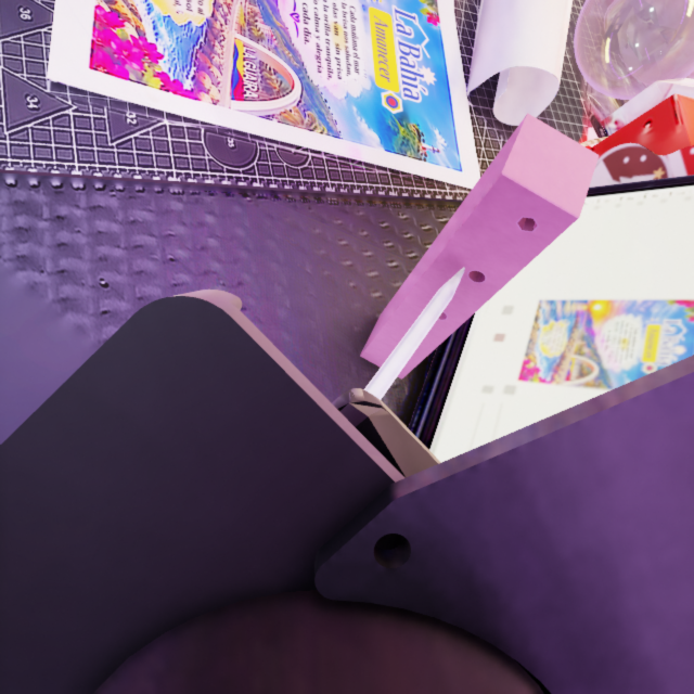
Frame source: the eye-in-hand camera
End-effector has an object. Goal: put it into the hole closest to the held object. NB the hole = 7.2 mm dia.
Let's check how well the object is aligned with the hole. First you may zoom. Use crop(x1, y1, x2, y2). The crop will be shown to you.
crop(410, 220, 520, 330)
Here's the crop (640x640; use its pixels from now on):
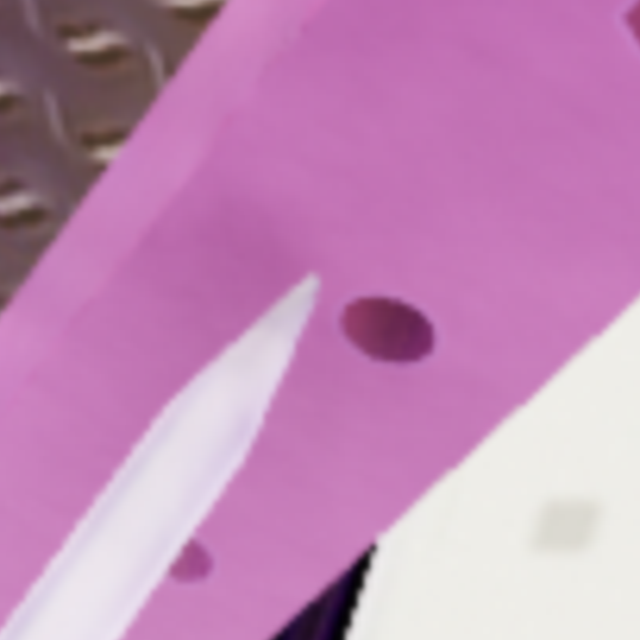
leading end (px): (314, 281)
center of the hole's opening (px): (387, 330)
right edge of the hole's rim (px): (433, 348)
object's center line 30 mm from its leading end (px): (140, 523)
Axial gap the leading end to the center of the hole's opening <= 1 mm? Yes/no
yes
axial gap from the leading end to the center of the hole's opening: 1 mm
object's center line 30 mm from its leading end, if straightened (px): (176, 602)
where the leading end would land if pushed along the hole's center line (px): (316, 275)
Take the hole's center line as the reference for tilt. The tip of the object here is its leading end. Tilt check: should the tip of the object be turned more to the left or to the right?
left
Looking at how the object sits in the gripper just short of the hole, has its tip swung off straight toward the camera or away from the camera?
Its tip has swung 11° away from the camera.
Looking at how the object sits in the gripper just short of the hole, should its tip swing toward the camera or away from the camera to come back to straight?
Its tip should swing 11° toward the camera.
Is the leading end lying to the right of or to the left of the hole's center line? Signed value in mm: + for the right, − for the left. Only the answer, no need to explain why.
-6
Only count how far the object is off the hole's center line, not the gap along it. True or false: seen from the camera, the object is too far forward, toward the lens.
True
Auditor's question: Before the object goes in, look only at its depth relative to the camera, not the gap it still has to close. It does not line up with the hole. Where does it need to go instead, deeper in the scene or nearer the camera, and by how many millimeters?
Deeper in the scene, 3 mm
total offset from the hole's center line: 7 mm
